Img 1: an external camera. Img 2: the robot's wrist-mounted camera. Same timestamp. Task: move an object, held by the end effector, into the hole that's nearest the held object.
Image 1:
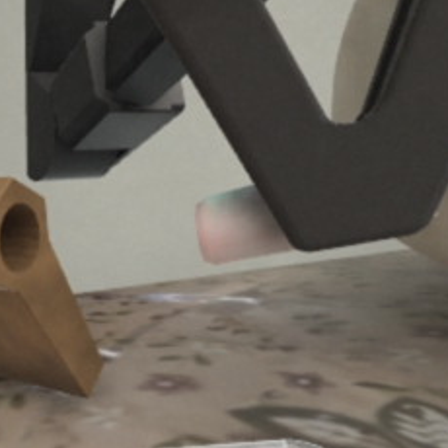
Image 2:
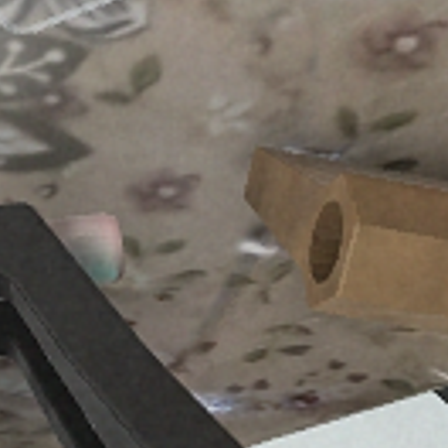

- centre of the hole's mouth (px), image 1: (20, 238)
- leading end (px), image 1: (201, 234)
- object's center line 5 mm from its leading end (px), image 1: (236, 226)
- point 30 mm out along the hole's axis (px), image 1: (187, 246)
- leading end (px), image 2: (117, 247)
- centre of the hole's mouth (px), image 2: (325, 241)
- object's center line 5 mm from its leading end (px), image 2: (85, 251)
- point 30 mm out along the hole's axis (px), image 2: (125, 203)
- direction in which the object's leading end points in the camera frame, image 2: [0.99, -0.12, 0.08]
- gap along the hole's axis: 28.9 mm
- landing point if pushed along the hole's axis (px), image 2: (302, 281)
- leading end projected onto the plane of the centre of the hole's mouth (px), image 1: (49, 229)

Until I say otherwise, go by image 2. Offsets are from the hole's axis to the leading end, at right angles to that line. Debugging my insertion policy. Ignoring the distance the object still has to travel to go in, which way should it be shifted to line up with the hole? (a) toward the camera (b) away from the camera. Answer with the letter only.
a

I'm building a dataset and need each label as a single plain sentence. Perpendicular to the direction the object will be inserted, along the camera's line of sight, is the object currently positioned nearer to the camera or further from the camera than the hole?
It is positioned further from the camera.

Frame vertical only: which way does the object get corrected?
Toward the top

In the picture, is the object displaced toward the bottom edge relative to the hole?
Yes
